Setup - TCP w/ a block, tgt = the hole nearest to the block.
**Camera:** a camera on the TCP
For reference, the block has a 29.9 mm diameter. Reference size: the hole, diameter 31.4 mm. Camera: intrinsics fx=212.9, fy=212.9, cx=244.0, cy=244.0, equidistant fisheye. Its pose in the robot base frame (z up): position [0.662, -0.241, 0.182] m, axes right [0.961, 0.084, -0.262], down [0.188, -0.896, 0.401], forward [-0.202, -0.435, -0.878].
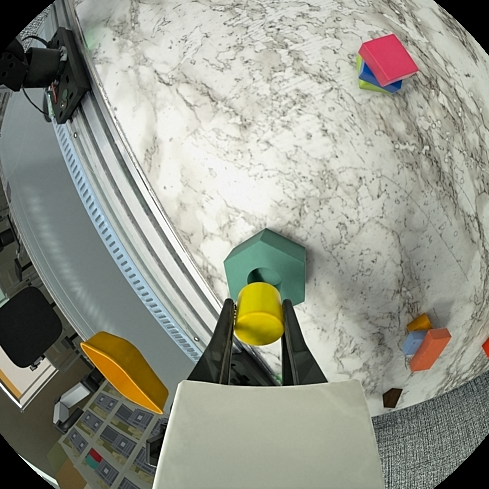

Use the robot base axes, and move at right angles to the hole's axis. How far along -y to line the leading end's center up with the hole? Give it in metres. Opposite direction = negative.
0.0119
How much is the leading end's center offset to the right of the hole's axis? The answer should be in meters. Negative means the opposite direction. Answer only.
0.0001
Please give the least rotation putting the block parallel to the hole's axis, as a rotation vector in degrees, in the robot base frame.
[2, -12, 0]
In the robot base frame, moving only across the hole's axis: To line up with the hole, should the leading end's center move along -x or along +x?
-x
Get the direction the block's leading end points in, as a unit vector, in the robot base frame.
[-0.21, -0.03, -0.98]
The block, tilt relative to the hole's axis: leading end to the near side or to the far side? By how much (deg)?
far side, 3°
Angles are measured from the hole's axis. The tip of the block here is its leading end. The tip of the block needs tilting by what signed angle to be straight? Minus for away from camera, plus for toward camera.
+3°
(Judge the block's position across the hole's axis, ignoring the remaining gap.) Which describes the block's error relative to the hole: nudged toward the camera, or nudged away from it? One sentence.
It's nudged toward the camera.
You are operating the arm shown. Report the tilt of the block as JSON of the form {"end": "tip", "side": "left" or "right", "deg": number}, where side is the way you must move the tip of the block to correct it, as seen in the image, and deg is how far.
{"end": "tip", "side": "right", "deg": 12}
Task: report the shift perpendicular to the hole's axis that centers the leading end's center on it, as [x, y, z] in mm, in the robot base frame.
[-1.7, -11.9, 0.0]
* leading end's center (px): (259, 299)
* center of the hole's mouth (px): (264, 282)
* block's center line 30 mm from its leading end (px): (259, 330)
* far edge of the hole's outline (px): (260, 295)
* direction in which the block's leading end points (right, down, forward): [0.05, -0.41, 0.91]
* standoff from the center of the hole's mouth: 0.0375 m
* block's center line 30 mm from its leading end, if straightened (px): (248, 329)
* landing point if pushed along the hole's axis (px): (268, 271)
